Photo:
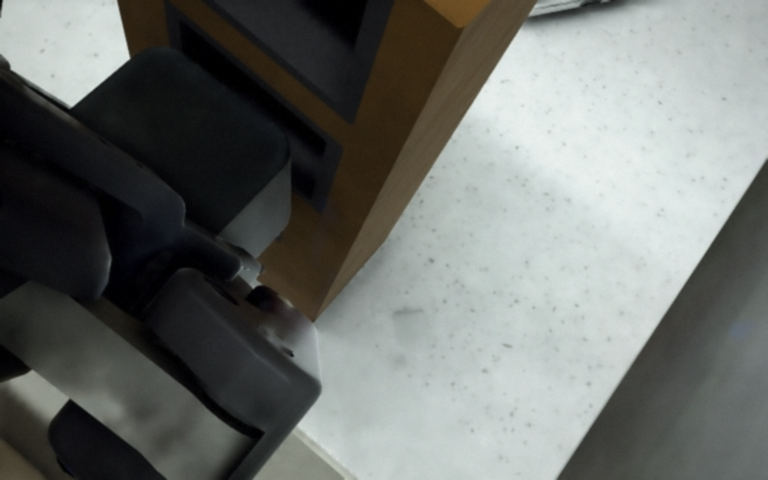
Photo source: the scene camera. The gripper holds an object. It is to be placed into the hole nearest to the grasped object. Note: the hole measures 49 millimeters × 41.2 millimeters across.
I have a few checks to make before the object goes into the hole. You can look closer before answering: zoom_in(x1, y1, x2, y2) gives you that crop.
zoom_in(100, 0, 410, 310)
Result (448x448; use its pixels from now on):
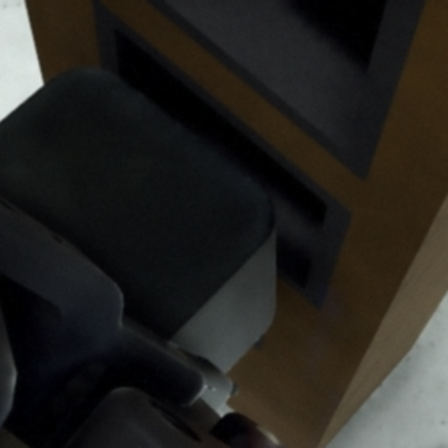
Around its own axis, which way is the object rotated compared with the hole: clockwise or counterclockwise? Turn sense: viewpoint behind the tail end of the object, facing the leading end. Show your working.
Across its leading end, its midline runs from (119, 122) to (279, 249)
Matched to the hole, that would run from (118, 117) to (279, 253)
So it's rolled about 5° counterclockwise
=> Counterclockwise
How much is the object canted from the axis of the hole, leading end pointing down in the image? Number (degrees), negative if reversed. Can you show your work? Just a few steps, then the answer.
Leading end at (198, 185)
20 mm back along its center line: (122, 257)
If it were straight, that would be at (123, 257)
The difference has a component of 0.4 px up in the image
At about 5.68 px/mm, that's 0.4 / 5.68 = 0.1 mm
Its tail end leans asin(0.1 / 20) = 0° that way
=> 0
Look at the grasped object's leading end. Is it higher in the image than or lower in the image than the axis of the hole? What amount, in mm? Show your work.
Leading end at (198, 185), hole at (217, 169)
Gap along the axis ≈ 5.1 mm
Pushed straight in, it lands at (217, 167)
Its miss has a component of 1.3 px up in the image
Scale that way ≈ 5.43 px/mm
Offset = 1.3 / 5.43 = 0.2 mm
=> Higher, 0.2 mm
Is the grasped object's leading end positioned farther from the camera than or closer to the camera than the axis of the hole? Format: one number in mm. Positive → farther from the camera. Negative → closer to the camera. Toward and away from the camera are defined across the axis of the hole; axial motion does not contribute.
-0.4
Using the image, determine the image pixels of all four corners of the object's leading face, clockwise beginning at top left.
(105, 59), (281, 196), (278, 293), (131, 176)
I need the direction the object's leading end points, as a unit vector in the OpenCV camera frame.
[0.62, -0.70, 0.36]
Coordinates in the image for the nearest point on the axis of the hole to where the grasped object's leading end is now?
(199, 186)
